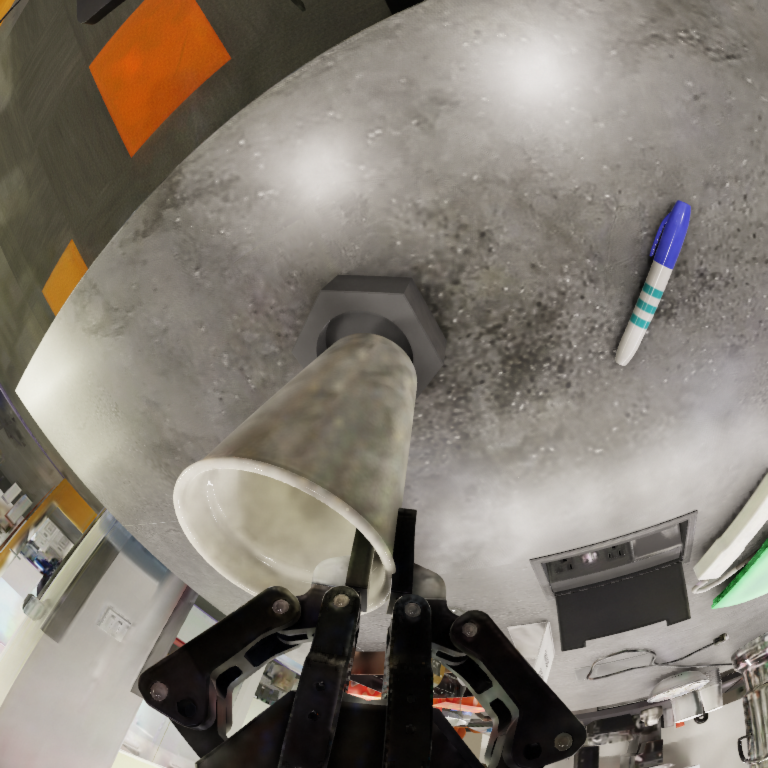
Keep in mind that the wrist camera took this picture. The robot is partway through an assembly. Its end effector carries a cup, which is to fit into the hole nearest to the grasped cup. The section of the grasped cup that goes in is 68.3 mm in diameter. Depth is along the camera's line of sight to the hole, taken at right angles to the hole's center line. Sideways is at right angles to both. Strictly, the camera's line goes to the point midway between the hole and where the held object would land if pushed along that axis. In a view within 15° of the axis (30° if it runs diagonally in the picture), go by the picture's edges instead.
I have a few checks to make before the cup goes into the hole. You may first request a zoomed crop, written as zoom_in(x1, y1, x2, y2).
zoom_in(260, 280, 650, 670)
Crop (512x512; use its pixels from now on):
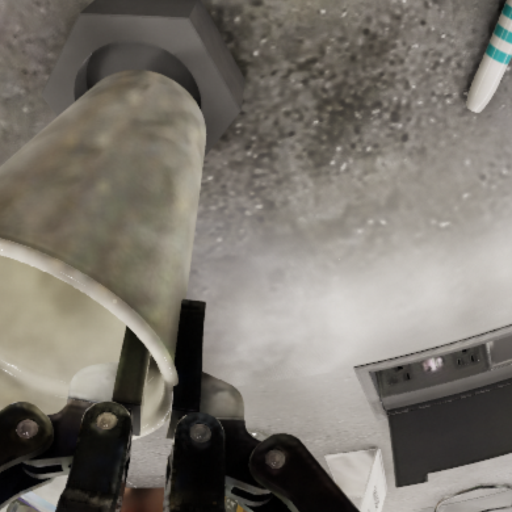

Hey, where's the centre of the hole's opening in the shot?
[135, 102]

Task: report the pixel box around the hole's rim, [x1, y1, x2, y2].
[74, 40, 201, 156]

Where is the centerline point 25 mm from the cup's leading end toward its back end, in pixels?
[129, 152]

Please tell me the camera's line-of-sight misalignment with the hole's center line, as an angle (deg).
32

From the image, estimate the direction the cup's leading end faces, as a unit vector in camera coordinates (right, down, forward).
[0.21, -0.46, 0.86]

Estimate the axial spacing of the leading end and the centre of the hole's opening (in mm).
26.8

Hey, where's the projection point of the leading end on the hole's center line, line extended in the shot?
[123, 126]

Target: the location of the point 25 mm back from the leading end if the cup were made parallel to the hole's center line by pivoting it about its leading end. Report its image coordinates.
[130, 155]

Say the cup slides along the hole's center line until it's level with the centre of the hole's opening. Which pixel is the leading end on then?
[154, 103]

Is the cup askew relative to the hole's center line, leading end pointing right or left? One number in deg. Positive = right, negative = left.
2

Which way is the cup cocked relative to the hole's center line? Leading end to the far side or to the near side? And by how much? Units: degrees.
3° to the far side

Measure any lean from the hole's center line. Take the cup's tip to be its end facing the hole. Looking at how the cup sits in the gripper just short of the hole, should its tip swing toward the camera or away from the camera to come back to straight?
Its tip should swing 3° toward the camera.

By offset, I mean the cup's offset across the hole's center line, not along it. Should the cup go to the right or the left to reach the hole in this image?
The left

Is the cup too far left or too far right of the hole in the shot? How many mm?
Right, 9.5 mm

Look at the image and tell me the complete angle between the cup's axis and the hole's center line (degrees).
4
